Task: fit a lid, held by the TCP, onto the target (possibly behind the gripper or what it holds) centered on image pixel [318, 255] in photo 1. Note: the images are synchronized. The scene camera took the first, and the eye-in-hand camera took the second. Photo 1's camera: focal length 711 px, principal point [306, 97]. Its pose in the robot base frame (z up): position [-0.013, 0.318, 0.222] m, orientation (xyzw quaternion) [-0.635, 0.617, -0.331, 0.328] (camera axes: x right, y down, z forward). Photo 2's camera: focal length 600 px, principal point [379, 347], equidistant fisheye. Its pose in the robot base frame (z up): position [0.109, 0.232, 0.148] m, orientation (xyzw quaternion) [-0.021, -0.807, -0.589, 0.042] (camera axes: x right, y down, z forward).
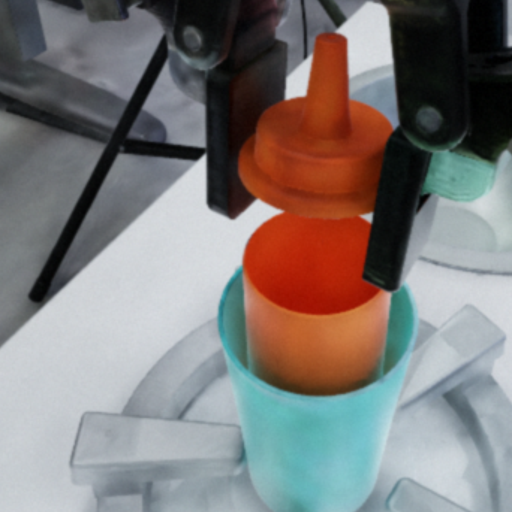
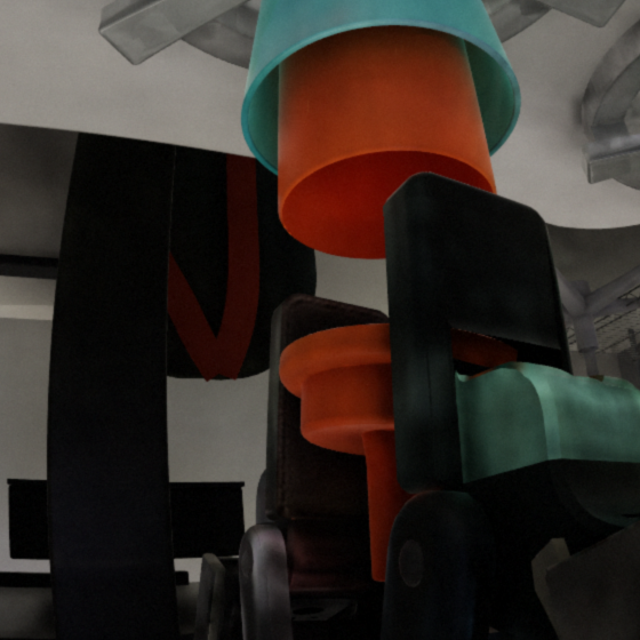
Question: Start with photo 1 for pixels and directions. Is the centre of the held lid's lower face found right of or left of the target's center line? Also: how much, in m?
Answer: 0.000 m
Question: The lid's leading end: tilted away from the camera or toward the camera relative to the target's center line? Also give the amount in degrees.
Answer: 8.3 deg toward
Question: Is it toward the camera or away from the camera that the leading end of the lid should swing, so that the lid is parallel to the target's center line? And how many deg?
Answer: 8.3 deg away
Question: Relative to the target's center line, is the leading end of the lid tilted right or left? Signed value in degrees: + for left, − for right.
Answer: 1.4
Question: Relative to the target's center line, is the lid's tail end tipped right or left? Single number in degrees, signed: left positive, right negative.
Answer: -1.4
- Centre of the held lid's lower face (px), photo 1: [322, 169]
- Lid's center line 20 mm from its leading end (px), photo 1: [328, 84]
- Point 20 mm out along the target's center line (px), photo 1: [320, 191]
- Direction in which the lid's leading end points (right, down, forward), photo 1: [-0.05, 0.90, 0.44]
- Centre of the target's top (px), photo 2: [388, 213]
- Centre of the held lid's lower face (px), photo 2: [404, 368]
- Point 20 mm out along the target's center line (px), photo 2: [401, 330]
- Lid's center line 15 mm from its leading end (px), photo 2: [399, 472]
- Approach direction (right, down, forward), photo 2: [-0.09, -0.95, 0.30]
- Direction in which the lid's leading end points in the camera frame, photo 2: [0.05, -0.94, 0.33]
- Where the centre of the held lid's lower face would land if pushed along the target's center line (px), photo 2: [386, 212]
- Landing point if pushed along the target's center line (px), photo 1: [319, 254]
